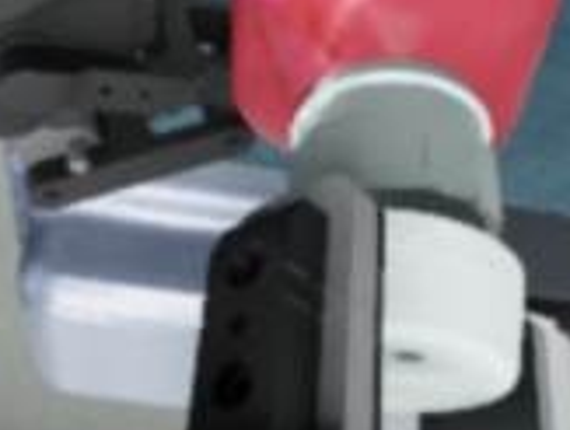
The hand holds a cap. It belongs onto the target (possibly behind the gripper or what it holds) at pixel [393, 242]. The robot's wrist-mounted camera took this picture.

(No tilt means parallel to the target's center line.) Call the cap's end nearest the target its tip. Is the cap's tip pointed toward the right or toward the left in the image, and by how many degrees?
Toward the right, 6°

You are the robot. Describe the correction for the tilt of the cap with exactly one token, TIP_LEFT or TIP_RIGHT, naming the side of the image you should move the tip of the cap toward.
TIP_LEFT

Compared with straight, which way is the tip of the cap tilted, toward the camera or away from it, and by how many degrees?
Toward the camera, 4°

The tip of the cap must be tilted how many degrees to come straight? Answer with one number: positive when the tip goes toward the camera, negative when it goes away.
-4°
